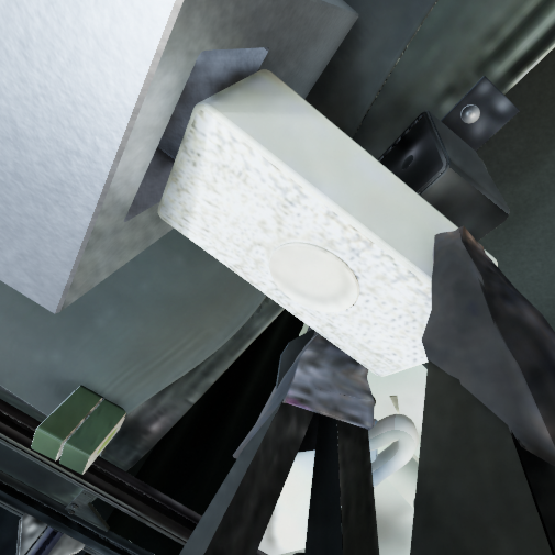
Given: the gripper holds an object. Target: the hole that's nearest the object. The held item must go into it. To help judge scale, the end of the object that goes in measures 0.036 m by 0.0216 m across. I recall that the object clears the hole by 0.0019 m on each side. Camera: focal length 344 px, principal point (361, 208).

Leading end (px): (206, 142)
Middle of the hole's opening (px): (199, 132)
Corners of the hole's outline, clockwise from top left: (200, 50), (270, 47), (198, 178), (122, 224)
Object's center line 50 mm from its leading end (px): (383, 276)
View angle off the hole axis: 71°
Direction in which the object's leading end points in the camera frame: [-0.77, -0.61, -0.17]
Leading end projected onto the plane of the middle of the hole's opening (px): (200, 137)

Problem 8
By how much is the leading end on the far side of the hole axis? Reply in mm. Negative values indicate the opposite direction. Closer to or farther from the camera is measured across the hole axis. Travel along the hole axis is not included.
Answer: +2.8

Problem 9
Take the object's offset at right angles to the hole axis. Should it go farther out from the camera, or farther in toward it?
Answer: Farther in toward the camera, 2.8 mm.

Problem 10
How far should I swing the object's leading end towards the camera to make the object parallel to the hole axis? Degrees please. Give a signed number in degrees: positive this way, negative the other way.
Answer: -1

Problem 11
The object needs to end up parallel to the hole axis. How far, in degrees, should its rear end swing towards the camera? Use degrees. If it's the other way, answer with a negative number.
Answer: +1

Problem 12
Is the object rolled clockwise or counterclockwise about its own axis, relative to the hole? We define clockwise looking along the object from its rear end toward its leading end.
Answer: Counterclockwise

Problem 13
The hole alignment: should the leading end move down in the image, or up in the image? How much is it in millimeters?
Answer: Up, 0.6 mm

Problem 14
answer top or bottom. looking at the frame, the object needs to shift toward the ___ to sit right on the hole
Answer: top

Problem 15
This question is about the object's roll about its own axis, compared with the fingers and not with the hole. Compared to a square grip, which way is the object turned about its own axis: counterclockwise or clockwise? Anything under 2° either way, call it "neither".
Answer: neither
